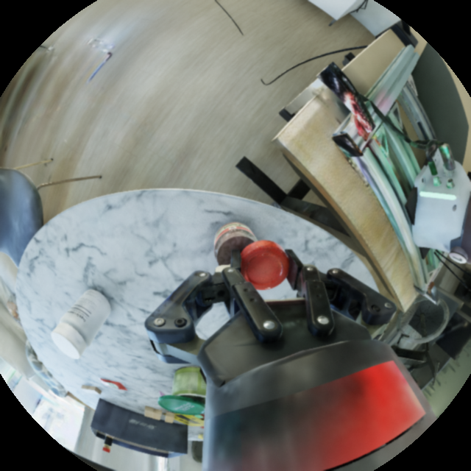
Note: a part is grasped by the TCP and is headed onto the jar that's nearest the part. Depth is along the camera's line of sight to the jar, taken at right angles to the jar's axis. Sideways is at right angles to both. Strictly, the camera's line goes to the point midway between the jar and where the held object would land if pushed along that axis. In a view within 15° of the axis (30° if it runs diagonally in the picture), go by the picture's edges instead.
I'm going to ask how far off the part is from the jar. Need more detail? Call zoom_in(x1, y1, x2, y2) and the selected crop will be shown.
zoom_in(170, 180, 320, 330)
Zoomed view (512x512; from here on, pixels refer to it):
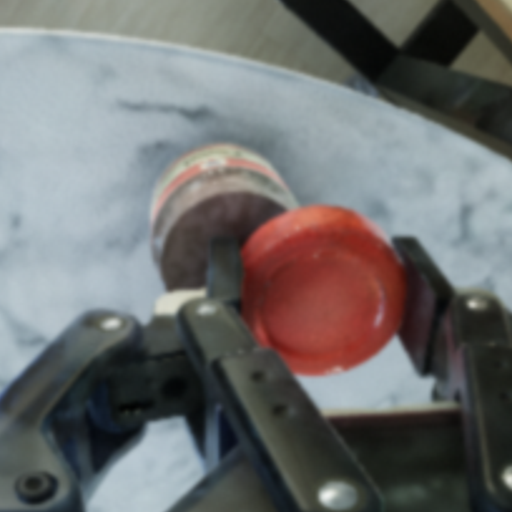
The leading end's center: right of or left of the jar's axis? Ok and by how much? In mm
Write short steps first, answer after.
Leading end at (316, 281), jar at (235, 264)
Gap along the axis ≈ 7.3 mm
Pushed straight on, it lands at (310, 270)
Its miss has a component of 65.3 px right
Scale that way ≈ 3.74 px/mm
Offset = 65.3 / 3.74 = 17.5 mm
Answer: right, 17.5 mm
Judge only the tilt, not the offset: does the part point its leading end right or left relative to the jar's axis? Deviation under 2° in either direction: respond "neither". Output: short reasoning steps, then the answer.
Leading end at (316, 281)
10 mm back along its center line: (321, 302)
If it were straight, that would be at (326, 298)
The difference has a component of 5.8 px left
At about 4.05 px/mm, that's 5.8 / 4.05 = 1.4 mm
Its tail end leans asin(1.4 / 10) = 8° that way, so its leading end points right
Answer: right
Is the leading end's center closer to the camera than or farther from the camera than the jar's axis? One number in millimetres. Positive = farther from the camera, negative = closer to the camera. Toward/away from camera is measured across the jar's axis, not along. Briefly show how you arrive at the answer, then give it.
Leading end at (316, 281), jar at (235, 264)
Gap along the axis ≈ 7.3 mm
Pushed straight on, it lands at (310, 270)
Its miss has a component of 37.1 px farther from the camera
Scale that way ≈ 3.37 px/mm
Offset = 37.1 / 3.37 = 11.0 mm
Answer: 11.0
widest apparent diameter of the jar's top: 150 px
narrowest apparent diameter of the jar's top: 136 px
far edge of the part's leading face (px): (342, 343)
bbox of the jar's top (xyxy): [160, 191, 308, 329]
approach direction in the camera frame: [-0.11, -0.28, 0.95]
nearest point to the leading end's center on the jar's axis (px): (239, 275)
